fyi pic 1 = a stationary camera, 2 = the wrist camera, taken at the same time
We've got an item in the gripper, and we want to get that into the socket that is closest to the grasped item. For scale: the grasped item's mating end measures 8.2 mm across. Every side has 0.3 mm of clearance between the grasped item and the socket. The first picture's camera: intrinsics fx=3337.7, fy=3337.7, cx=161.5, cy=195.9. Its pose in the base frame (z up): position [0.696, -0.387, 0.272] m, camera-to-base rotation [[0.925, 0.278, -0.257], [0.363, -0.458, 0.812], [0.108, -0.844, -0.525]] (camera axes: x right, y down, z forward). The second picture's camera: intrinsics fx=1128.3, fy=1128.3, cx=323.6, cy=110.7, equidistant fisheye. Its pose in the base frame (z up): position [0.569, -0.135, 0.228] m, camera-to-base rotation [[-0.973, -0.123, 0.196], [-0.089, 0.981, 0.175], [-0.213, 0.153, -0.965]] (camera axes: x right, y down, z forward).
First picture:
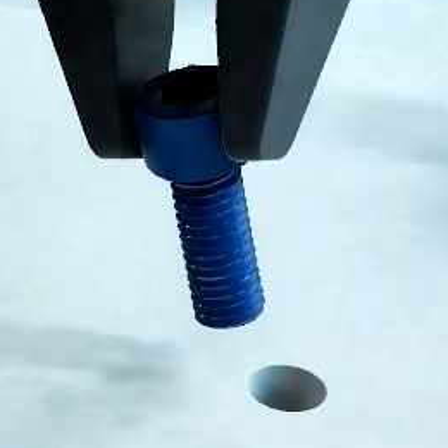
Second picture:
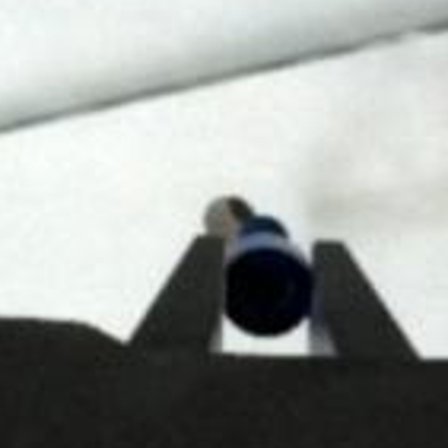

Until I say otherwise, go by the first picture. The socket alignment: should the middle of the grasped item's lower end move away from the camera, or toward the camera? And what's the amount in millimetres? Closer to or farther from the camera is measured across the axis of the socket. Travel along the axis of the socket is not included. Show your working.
The first picture: leading end at (230, 312), socket at (286, 387)
The second picture: leading end at (262, 240), socket at (230, 222)
Let g be the gap along the axis, d the offset away from the first picture's camera, and s the offset to the right in the first picture
s ≈ -7.5 mm
In the first picture it looks 7.3 mm out along the axis: 0.82 g + 0.57 d + 0.01 s = 7.3
In the second picture it looks 5.4 mm across the axis (down is positive): 0.85 d - 0.52 s = 5.4
Solving: g = 7.8 mm, d = 1.8 mm
Answer: Toward, 1.8 mm
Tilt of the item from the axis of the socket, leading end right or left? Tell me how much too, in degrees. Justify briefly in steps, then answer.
Leading end at (230, 312)
20 mm back along its center line: (202, 159)
If it were straight, that would be at (252, 162)
The difference has a component of 49.5 px left
At about 9.07 px/mm, that's 49.5 / 9.07 = 5.5 mm
Its rear end leans asin(5.5 / 20) = 16° that way, so its leading end points right
Answer: Right, 16°
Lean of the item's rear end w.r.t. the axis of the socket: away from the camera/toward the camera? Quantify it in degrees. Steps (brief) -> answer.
If it were straight, the item would be seen about 57° from end-on
It's seen about 59° from end-on
Its rear end leans 59 - 57 = 2° away from the camera, so its leading end points toward the camera
Answer: Away, 2°
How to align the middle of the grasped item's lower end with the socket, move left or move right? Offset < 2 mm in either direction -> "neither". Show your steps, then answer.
Leading end at (230, 312), socket at (286, 387)
Gap along the axis ≈ 7.8 mm
Pushed straight in, it lands at (222, 369)
Its miss has a component of 66.2 px left
Scale that way ≈ 8.76 px/mm
Offset = 66.2 / 8.76 = 7.6 mm
Answer: Right
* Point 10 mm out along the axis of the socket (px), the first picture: (298, 315)
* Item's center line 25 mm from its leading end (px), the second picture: (264, 284)
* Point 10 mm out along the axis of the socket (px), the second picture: (211, 238)
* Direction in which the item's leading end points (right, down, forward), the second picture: [-0.06, -0.13, 0.99]
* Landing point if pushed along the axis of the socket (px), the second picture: (275, 227)
